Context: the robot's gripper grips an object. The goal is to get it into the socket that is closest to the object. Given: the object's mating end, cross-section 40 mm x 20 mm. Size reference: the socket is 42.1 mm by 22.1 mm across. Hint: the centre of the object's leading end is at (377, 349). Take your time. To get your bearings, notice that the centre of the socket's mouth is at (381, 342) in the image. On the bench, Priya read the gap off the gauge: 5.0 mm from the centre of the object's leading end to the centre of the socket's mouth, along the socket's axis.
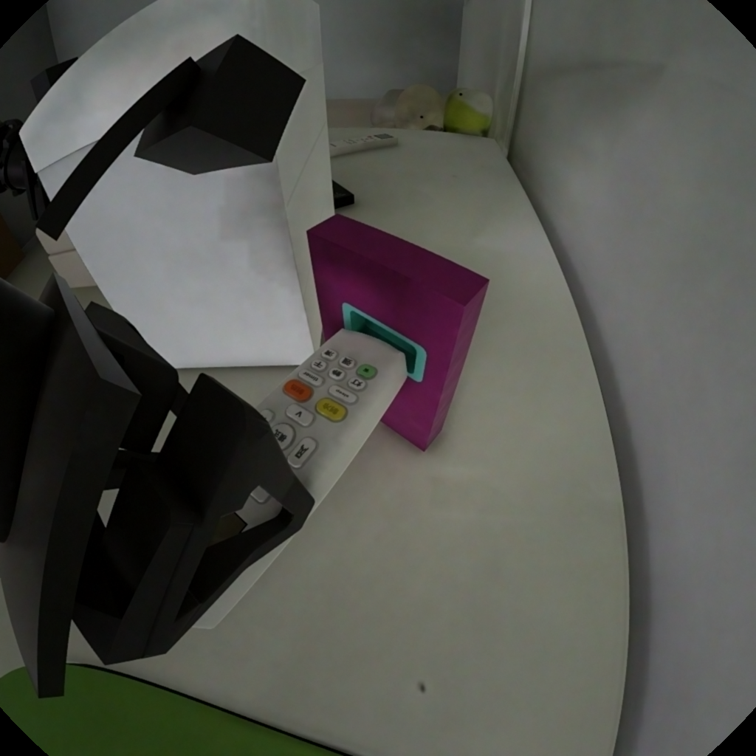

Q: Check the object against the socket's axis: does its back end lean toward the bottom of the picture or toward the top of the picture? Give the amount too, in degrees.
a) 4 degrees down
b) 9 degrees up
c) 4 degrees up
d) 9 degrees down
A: a
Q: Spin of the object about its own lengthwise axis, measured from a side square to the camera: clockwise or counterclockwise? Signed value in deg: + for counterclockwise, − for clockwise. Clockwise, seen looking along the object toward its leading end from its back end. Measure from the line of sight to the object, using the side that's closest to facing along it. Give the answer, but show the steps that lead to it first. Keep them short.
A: Across its leading end, its midline runs from (355, 340) to (400, 358)
Square to the camera, that would run from (356, 330) to (397, 367)
So it's rolled about 35° counterclockwise
=> 35
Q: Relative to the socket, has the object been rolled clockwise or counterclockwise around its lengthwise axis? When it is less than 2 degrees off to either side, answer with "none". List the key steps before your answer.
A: Across its leading end, its midline runs from (355, 340) to (400, 358)
Matched to the socket, that would run from (355, 337) to (400, 361)
So it's rolled about 9° counterclockwise
=> counterclockwise
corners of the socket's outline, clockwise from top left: (349, 308), (417, 348), (413, 376), (352, 337)
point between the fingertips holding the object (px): (262, 483)
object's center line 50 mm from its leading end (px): (311, 422)
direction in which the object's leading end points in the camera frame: [0.58, -0.68, 0.45]
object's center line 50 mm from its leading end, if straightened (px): (305, 417)
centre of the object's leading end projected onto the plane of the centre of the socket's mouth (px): (383, 343)
